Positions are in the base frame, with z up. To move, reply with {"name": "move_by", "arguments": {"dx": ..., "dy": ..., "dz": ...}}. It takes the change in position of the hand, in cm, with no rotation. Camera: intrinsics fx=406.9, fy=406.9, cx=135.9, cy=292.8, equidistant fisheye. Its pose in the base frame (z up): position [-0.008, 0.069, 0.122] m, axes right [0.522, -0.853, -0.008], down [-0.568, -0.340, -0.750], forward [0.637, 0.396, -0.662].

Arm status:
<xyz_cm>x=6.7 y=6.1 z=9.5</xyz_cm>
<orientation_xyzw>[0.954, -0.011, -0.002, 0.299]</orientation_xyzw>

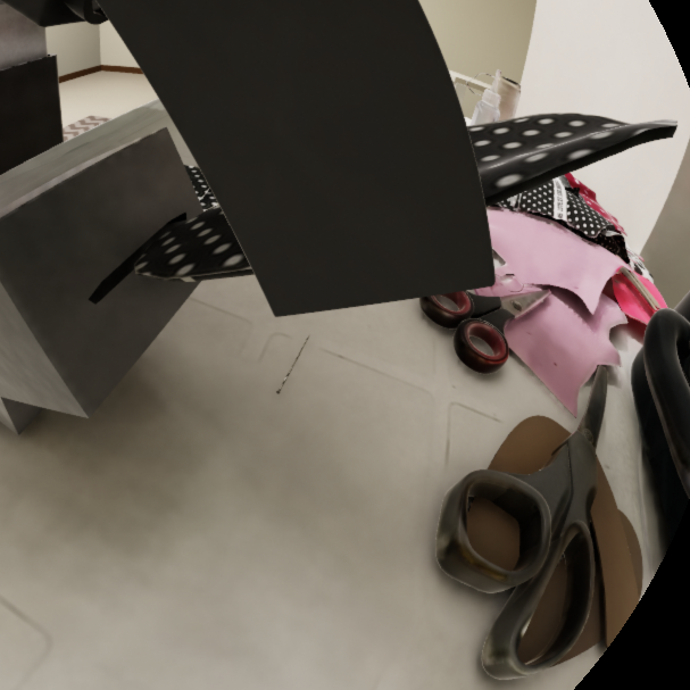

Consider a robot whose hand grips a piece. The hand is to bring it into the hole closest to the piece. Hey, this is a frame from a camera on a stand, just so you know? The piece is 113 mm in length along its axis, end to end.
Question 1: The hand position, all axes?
x=6.7 y=6.1 z=9.5
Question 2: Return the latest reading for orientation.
[0.954, -0.011, -0.002, 0.299]
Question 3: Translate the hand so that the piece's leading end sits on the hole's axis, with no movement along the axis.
{"name": "move_by", "arguments": {"dx": 0.0, "dy": 0.0, "dz": 0.0}}
